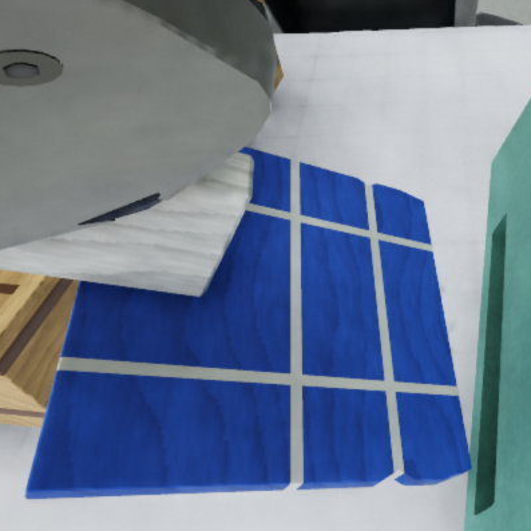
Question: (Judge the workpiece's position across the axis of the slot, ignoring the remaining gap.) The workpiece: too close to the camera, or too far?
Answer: Too close

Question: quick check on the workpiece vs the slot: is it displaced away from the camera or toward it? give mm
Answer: toward the camera, 2 mm

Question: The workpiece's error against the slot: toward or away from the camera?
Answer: Toward

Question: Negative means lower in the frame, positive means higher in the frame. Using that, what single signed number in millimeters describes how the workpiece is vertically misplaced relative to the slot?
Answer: +1 mm

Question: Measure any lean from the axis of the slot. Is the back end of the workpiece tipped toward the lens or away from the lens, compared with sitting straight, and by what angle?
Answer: Toward the lens, 18°

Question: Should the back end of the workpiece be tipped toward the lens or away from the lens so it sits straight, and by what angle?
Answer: Away from the lens, 18°

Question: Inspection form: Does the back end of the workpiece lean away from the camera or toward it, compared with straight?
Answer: The back end leans 18° toward the camera.

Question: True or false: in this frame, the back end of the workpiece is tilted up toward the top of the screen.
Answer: False
